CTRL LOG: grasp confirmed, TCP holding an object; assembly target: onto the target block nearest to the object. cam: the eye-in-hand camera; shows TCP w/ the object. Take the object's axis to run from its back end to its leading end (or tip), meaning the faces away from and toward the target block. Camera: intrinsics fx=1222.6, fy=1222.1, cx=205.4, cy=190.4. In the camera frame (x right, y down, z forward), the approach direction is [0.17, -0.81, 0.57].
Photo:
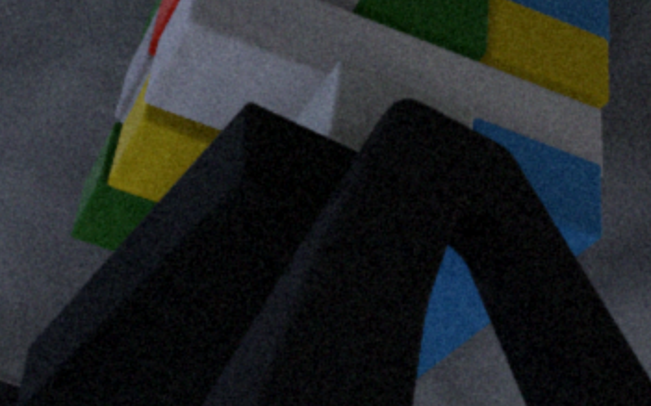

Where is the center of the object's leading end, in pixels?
(188, 264)

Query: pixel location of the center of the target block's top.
(181, 174)

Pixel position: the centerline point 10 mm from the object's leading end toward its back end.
(182, 339)

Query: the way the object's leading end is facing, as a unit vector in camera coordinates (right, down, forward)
[0.05, -0.75, 0.66]

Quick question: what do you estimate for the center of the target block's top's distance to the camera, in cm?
15.3 cm

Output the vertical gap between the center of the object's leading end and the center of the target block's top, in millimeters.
17.7

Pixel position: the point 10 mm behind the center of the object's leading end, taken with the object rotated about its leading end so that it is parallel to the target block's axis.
(171, 343)

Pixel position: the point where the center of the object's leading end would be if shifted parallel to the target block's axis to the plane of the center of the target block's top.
(214, 138)

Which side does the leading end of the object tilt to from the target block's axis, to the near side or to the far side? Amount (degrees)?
7° to the far side

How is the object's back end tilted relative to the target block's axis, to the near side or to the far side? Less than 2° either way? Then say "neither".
near side

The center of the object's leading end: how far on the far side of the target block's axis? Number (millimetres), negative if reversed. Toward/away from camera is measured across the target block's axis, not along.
-8.6

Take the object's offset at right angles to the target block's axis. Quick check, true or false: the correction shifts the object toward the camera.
False

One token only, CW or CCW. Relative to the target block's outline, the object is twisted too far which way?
CW
